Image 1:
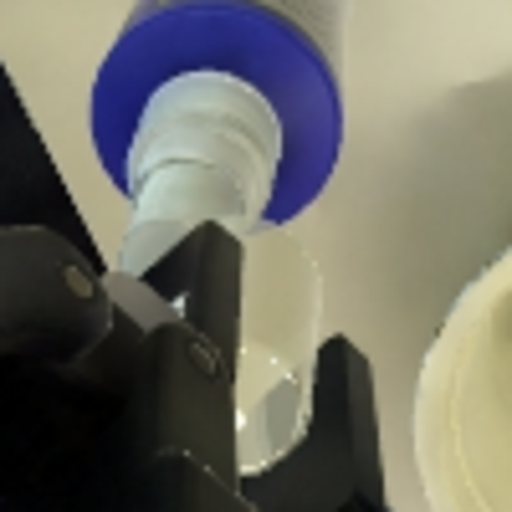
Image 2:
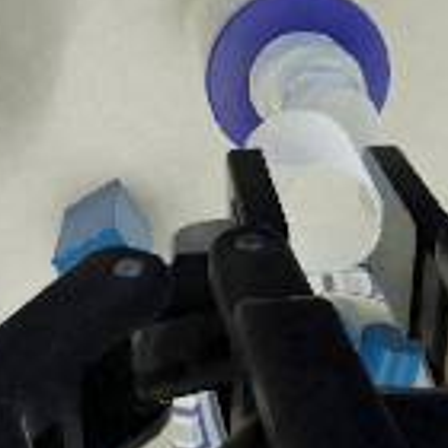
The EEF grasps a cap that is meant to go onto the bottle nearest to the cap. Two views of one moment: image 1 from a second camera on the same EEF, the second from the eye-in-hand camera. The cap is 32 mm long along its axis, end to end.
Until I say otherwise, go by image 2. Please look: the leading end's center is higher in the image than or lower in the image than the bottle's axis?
lower
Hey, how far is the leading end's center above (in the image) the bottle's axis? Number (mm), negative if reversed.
-8
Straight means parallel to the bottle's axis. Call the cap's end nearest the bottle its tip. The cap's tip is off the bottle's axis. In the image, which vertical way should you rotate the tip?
Down
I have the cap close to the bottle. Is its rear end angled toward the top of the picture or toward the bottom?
Bottom
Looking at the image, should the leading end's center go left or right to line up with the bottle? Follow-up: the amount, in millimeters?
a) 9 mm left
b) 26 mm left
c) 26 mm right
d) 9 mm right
d
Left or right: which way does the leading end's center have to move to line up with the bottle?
right
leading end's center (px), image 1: (243, 286)
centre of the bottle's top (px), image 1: (170, 267)
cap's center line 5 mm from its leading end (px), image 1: (241, 303)
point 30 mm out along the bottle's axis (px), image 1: (136, 387)
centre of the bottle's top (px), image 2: (339, 126)
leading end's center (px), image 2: (296, 163)
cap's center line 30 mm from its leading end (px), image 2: (324, 221)
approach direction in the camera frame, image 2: [0.00, -0.28, 0.96]
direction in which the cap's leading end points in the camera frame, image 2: [-0.02, -0.35, 0.94]
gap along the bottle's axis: 2 mm
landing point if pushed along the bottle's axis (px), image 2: (295, 160)
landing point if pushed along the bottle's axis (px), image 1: (244, 279)
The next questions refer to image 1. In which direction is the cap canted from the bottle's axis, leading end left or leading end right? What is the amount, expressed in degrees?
left, 2°
